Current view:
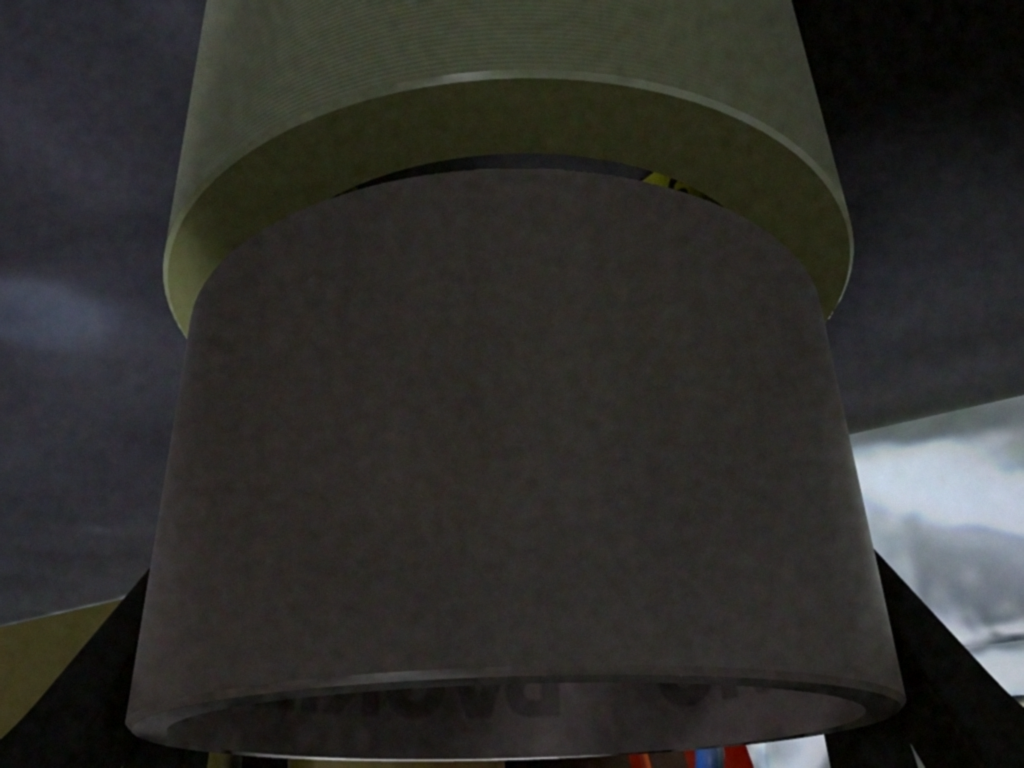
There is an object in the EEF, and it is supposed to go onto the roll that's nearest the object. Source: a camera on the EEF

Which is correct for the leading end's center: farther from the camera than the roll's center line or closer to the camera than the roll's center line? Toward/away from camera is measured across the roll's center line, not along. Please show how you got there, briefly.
Leading end at (507, 366), roll at (511, 325)
Gap along the axis ≈ 10.8 mm
Pushed straight on, it lands at (504, 301)
Its miss has a component of 23.7 px closer to the camera
Scale that way ≈ 3.51 px/mm
Offset = 23.7 / 3.51 = 6.8 mm
So: Closer
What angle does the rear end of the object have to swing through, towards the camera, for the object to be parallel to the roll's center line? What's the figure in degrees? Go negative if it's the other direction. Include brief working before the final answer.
If it were straight, the object would be seen about 62° from end-on
It's seen about 62° from end-on
Its rear end leans 62 - 62 = 0°
So: 0
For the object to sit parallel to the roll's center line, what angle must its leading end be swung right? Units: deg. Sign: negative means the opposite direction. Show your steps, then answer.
Leading end at (507, 366)
30 mm back along its center line: (513, 578)
If it were straight, that would be at (516, 578)
The difference has a component of 3.6 px left
At about 8.0 px/mm, that's 3.6 / 8.0 = 0.4 mm
Its rear end leans asin(0.4 / 30) = 1° that way, so its leading end points right
So: -1
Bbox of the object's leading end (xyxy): [190, 163, 820, 475]
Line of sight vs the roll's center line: 59°
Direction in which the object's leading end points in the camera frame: [-0.03, -0.89, 0.45]
